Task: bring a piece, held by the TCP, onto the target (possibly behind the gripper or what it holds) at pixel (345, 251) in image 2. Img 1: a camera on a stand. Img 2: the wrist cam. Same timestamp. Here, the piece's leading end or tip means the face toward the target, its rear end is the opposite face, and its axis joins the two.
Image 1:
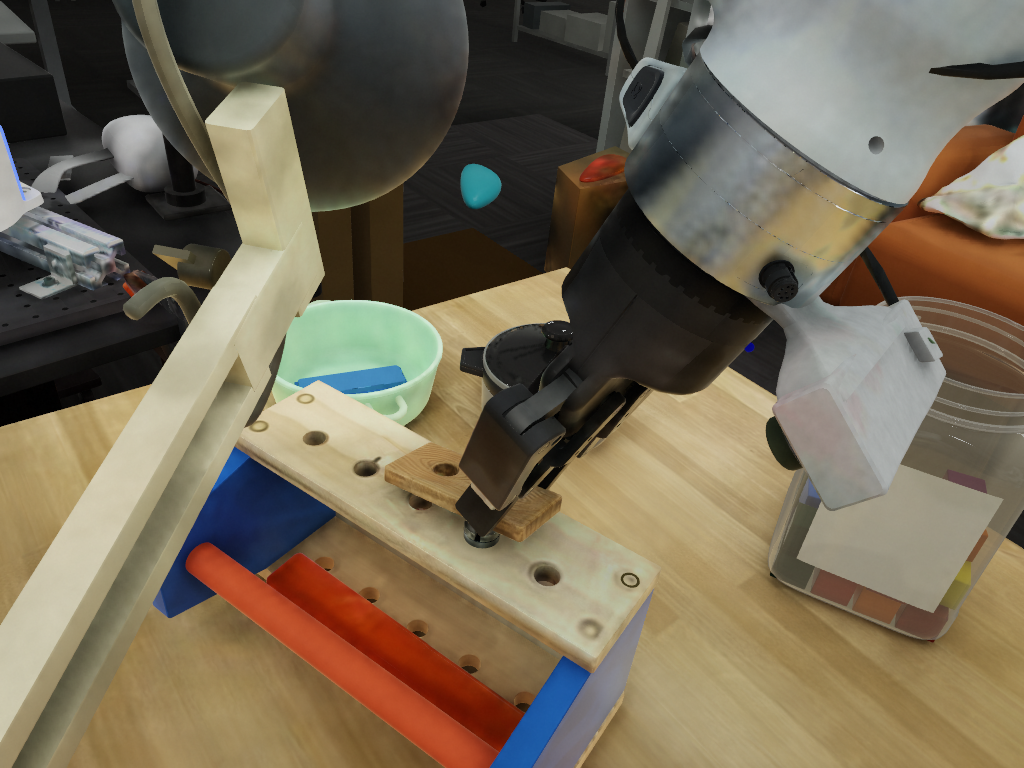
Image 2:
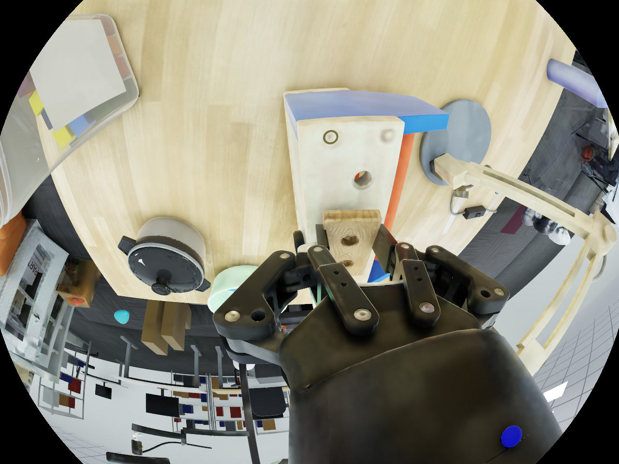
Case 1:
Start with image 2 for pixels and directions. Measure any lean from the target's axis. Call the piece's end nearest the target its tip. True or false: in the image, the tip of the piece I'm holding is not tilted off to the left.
True
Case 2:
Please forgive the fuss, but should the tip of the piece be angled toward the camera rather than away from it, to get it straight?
No
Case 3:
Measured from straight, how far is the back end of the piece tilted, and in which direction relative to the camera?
3.4°, away from the camera
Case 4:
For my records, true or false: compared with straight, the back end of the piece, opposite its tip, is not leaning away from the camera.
False
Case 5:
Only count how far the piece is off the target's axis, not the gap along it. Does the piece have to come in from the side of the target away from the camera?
No
